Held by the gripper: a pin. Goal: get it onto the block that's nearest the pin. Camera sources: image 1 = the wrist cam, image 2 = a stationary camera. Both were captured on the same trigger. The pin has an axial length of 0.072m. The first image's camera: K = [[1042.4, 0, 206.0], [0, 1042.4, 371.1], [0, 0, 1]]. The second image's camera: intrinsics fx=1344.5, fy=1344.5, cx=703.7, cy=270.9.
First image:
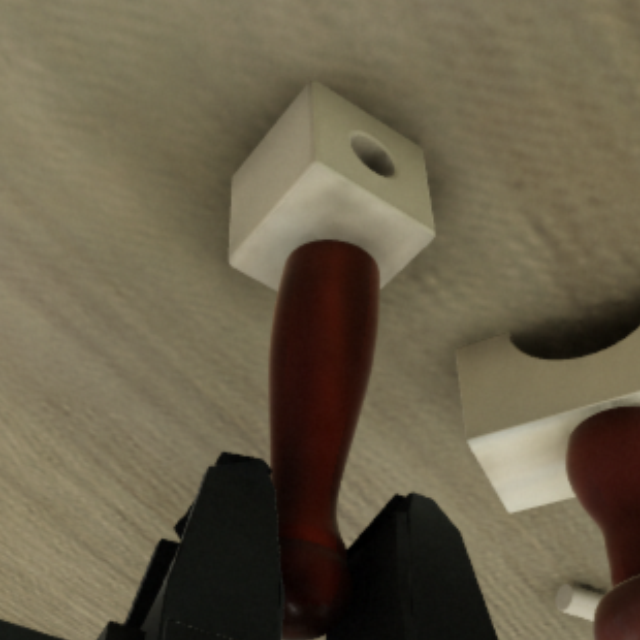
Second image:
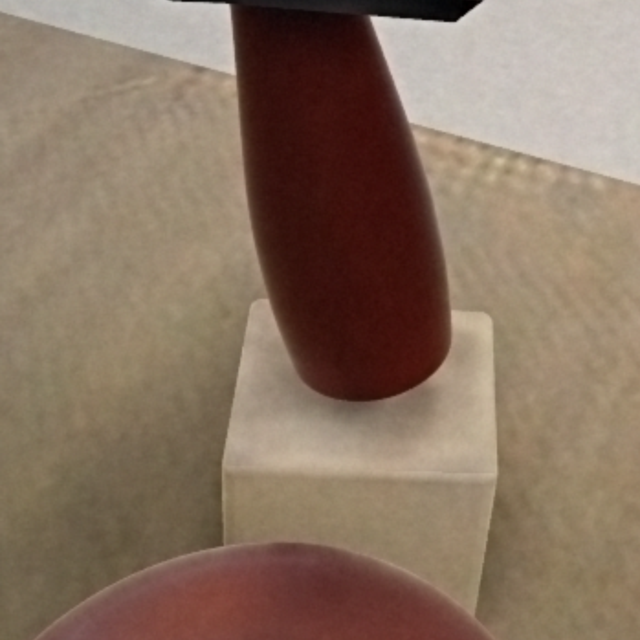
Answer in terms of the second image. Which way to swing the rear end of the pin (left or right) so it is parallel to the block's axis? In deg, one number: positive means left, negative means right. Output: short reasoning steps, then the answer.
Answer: Leading end at [373, 349]
30 mm back along its center line: [325, 130]
If it were straight, that would be at [390, 125]
The difference has a component of 64.6 px left
At about 10.35 px/mm, that's 64.6 / 10.35 = 6.2 mm
Its rear end leans asin(6.2 / 30) = 12° that way, so its leading end points right
Answer: -12
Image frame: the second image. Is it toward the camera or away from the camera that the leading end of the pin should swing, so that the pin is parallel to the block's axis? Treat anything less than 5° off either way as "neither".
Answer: neither
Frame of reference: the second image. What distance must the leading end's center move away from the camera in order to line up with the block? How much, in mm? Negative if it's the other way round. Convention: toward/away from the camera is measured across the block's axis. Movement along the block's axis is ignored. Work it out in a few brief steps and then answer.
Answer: The second image: leading end at [373, 349], block at [369, 378]
The first image: leading end at [332, 268], block at [329, 252]
Let g be the gap along the axis, d the offset away from the second image's camera, and s the offset to the right in the second image
s ≈ 0.3 mm
In the second image it looks 3.3 mm out along the axis: 0.74 g + 0.68 d = 3.3
In the first image it looks 3.1 mm out along the axis: 0.63 g - 0.48 d - 0.62 s = 3.1
Solving: g = 4.9 mm, d = -0.5 mm
Answer: 0.5
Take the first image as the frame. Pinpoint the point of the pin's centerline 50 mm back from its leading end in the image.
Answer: [301, 507]
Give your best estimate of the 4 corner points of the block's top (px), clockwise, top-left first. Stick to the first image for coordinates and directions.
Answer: [315, 163], [438, 238], [342, 330], [225, 266]
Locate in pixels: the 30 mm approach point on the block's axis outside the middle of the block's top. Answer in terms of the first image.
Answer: [330, 363]
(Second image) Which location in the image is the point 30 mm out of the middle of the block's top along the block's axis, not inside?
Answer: [385, 163]
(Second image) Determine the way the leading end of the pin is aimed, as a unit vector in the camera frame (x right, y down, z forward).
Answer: [0.00, 0.76, 0.65]
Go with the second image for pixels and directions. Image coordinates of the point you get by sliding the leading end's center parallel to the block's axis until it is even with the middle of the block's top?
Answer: [371, 380]
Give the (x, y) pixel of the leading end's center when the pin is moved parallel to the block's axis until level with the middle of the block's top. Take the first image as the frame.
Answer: [332, 252]
